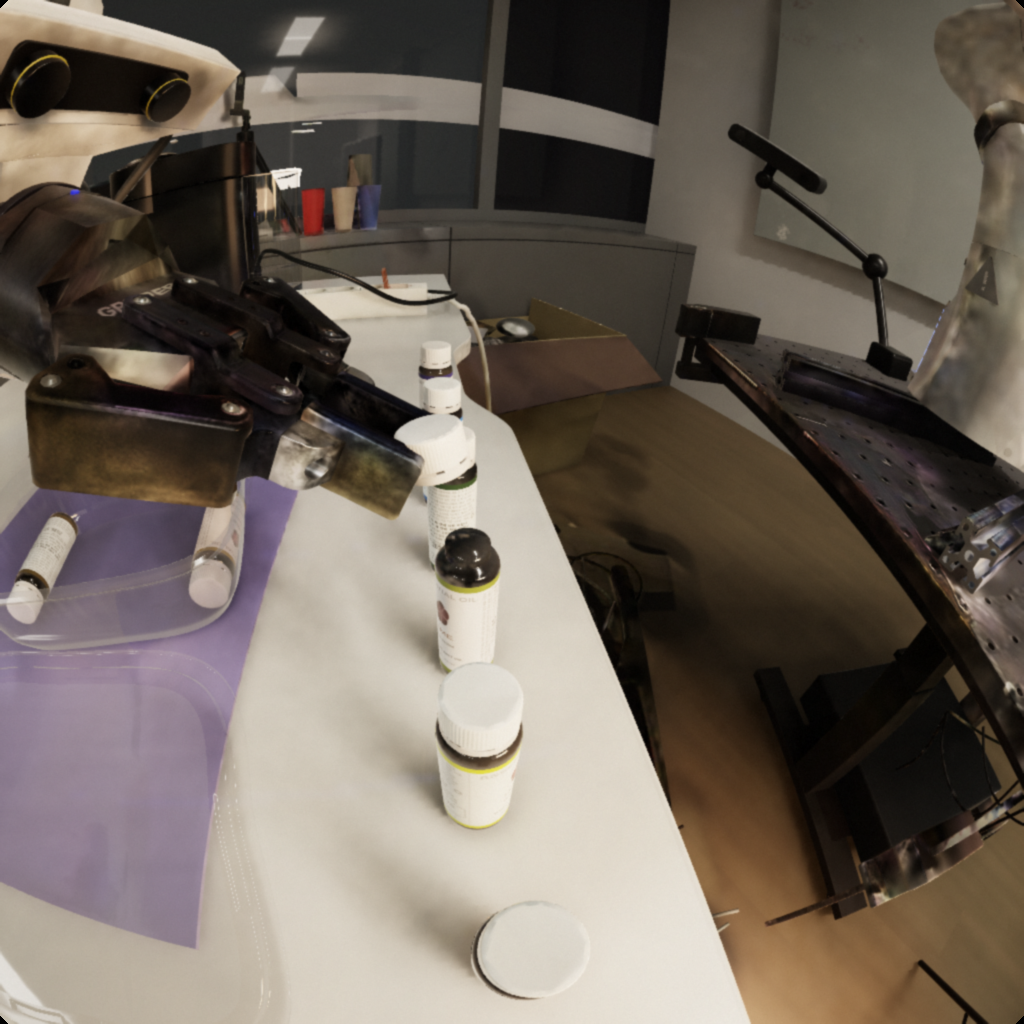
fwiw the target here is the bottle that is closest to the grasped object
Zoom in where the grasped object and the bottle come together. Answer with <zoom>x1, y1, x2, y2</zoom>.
<zoom>330, 430, 550, 650</zoom>
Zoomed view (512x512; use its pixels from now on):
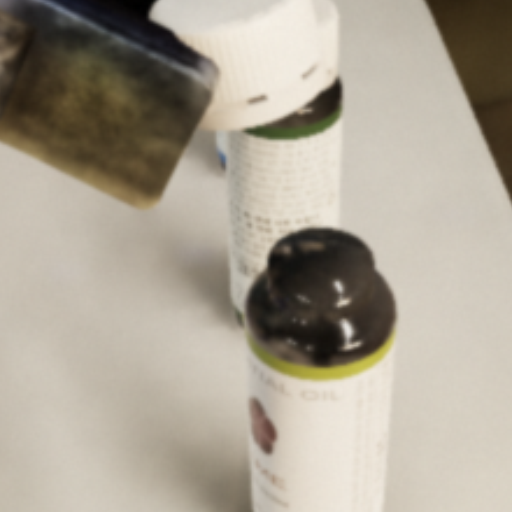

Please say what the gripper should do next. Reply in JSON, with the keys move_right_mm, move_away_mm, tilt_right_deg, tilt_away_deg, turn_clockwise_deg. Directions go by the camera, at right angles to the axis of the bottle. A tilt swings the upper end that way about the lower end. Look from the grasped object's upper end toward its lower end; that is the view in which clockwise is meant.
{"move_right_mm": 10.1, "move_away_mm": 0.8, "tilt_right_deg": 12, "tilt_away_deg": -3, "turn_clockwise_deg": 0}

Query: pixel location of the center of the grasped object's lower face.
[249, 88]

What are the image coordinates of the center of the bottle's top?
[321, 260]

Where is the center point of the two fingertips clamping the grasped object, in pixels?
[210, 89]

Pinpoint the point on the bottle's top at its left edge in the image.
[266, 261]

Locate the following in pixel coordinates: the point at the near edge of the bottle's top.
[322, 297]

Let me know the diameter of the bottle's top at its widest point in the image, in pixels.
108

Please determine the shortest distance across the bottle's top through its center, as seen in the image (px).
69

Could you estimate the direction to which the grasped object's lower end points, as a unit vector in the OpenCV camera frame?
[0.15, 0.81, 0.56]

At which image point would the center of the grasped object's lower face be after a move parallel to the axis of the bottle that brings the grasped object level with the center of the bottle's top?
[253, 264]

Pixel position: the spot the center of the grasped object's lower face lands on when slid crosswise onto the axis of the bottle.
[325, 85]

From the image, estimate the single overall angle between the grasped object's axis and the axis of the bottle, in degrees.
13
